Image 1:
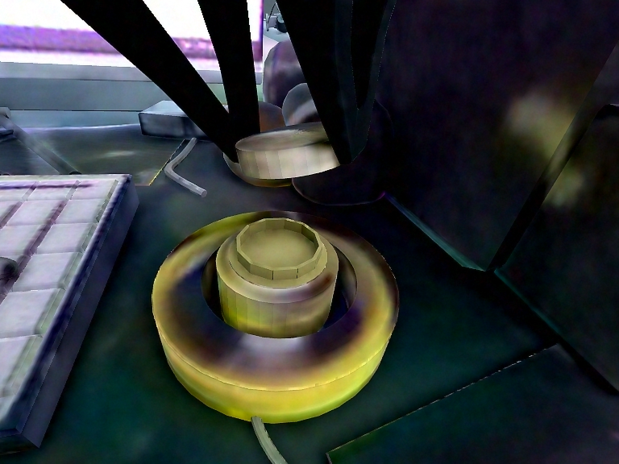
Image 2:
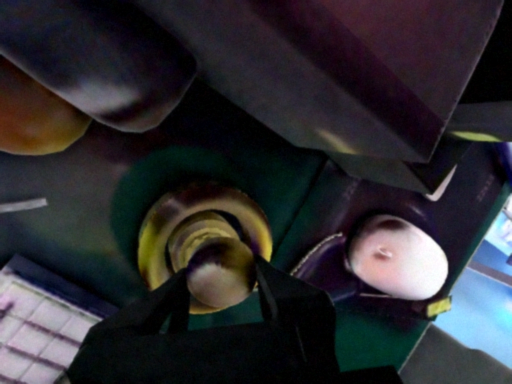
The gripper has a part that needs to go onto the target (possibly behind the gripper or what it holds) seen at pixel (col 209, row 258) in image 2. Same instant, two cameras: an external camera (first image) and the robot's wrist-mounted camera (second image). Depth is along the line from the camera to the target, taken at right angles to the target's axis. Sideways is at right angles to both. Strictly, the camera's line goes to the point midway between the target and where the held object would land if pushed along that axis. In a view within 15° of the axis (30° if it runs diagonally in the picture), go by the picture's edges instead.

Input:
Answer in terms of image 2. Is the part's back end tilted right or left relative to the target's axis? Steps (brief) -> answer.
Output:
Leading end at (222, 268)
10 mm back along its center line: (221, 277)
If it were straight, that would be at (226, 276)
The difference has a component of 4.7 px left
At about 1.85 px/mm, that's 4.7 / 1.85 = 2.5 mm
Its back end leans asin(2.5 / 10) = 14° that way, so its leading end points right
Final answer: Left
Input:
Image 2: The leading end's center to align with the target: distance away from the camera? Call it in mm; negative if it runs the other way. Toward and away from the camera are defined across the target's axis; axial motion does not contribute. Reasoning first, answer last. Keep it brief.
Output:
Image 2: leading end at (222, 268), target at (209, 258)
Image 1: leading end at (297, 158), target at (279, 241)
Let g be the gap along the axis, d the offset away from image 2's camera, and s the offset to the right in image 2
s ≈ 3.6 mm
In image 2 it looks 8.7 mm out along the axis: 0.43 g + 0.9 d - 0.02 s = 8.7
In image 1 it looks 29.2 mm out along the axis: 0.79 g - 0.59 d - 0.14 s = 29.2
Solving: g = 33.1 mm, d = -6.1 mm
Final answer: 6.1
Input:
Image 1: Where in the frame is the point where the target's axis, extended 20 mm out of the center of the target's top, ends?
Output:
(281, 197)
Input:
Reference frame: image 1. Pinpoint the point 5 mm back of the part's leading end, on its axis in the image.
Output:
(295, 144)
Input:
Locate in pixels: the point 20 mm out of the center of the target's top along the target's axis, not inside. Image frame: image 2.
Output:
(216, 270)
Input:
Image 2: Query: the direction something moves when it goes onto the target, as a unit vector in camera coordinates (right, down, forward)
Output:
[-0.34, -0.19, 0.92]
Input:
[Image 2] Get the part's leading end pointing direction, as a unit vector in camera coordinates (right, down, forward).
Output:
[-0.08, -0.24, 0.97]
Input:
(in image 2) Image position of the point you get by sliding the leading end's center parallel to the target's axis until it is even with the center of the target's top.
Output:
(210, 248)
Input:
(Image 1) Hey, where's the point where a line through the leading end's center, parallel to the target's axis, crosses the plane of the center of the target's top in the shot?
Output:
(291, 234)
